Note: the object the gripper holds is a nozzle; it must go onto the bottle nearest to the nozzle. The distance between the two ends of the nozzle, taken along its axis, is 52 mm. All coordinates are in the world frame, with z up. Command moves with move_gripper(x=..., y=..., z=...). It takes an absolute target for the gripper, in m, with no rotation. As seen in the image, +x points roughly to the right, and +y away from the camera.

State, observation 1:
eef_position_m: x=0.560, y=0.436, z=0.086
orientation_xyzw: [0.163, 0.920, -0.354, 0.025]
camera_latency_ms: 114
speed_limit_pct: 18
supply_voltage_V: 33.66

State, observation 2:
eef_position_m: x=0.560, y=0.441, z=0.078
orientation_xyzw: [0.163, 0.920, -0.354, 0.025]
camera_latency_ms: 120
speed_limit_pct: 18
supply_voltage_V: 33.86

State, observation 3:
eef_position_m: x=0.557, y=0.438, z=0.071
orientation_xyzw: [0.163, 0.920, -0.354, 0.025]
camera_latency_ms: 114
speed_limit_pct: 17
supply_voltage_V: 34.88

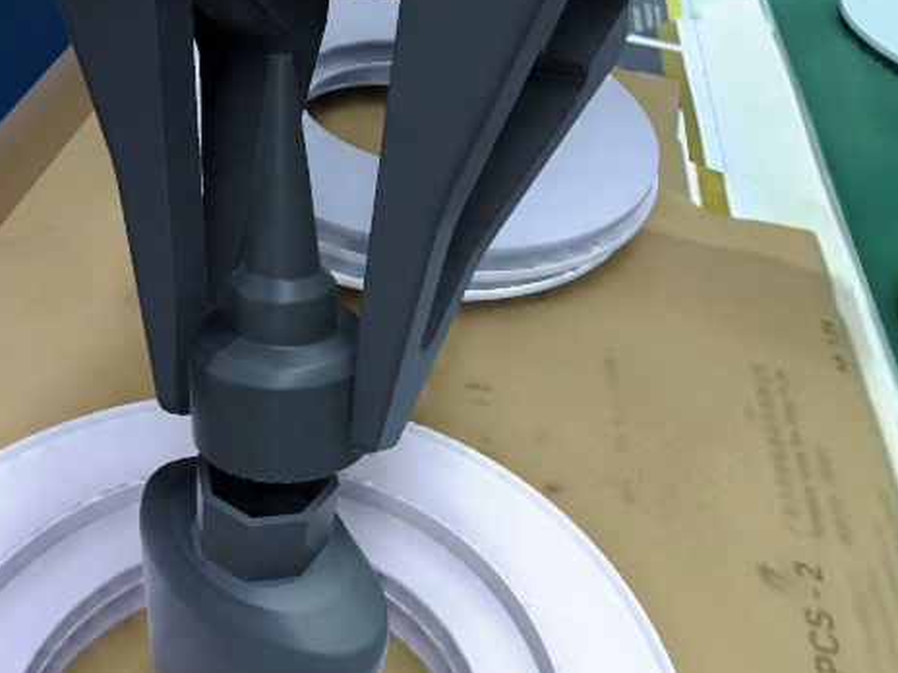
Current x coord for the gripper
0.557 m
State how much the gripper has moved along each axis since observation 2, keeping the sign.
x=-0.003, y=-0.003, z=-0.007
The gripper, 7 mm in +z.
move_gripper(x=0.557, y=0.438, z=0.078)
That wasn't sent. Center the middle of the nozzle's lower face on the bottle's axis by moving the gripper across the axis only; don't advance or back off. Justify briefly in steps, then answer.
Now at x=0.557, y=0.438, z=0.071
Move by x=-0.002, y=-0.004, z=0.000
x: 0.557 - 0.002 = 0.555
y: 0.438 - 0.004 = 0.434
z: 0.071 + 0.000 = 0.071
So: move_gripper(x=0.555, y=0.434, z=0.071)
